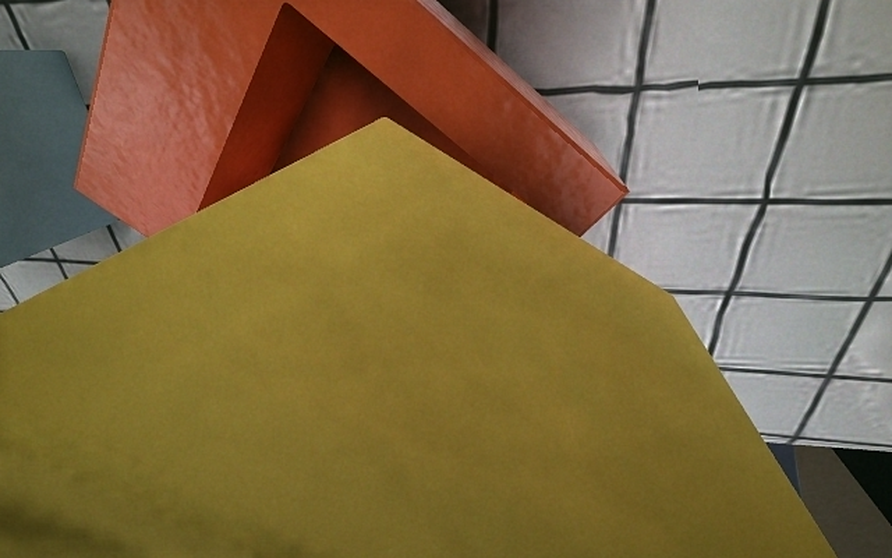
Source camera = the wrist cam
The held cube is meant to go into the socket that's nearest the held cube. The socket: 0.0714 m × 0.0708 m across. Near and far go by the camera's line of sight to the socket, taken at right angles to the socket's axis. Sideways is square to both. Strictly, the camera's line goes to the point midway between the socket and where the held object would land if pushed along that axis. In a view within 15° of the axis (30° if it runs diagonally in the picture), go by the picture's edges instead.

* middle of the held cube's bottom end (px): (451, 323)
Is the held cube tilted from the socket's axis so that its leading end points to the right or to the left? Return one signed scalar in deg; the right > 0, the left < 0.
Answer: -1.5
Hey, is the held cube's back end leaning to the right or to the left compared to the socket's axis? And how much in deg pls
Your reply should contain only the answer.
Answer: right, 1.5°
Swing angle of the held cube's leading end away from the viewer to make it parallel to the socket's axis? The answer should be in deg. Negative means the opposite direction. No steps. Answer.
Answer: 0.3
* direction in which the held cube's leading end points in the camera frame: [0.16, -0.49, 0.85]
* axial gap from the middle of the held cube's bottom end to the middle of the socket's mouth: 0.0166 m
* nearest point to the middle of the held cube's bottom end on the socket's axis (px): (316, 245)
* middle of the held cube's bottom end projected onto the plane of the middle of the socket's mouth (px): (461, 289)
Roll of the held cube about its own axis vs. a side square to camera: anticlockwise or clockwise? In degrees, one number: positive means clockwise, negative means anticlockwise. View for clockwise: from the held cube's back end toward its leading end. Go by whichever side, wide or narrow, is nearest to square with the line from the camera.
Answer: 18.9
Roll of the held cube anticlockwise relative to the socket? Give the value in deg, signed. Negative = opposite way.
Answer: 7.4
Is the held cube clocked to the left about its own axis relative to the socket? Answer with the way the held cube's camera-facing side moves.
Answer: yes
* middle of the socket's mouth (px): (343, 220)
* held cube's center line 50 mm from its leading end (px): (399, 534)
